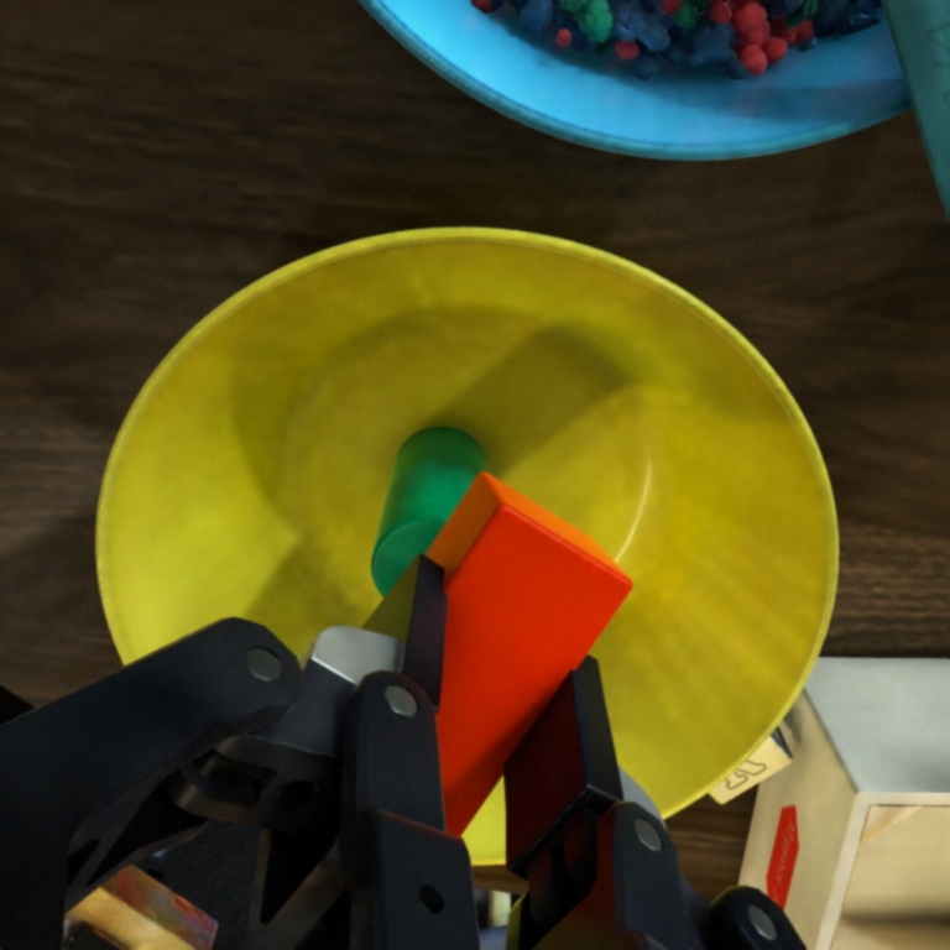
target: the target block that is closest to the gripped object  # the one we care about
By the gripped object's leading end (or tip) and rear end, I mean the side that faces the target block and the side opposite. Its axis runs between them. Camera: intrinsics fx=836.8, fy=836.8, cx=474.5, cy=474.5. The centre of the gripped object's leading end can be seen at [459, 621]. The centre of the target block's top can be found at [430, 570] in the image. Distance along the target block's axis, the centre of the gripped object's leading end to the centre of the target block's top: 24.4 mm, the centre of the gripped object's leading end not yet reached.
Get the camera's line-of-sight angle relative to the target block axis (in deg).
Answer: 32 degrees

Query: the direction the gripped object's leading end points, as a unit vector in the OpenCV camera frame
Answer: [-0.12, -0.21, 0.97]

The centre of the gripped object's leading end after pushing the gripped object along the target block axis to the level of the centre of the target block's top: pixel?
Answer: [462, 561]

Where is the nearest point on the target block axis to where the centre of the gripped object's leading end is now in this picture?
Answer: [423, 631]

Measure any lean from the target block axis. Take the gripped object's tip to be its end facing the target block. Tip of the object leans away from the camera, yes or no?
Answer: Yes

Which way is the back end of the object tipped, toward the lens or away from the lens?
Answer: Toward the lens

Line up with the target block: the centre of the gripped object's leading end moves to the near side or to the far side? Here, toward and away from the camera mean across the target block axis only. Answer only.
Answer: far side
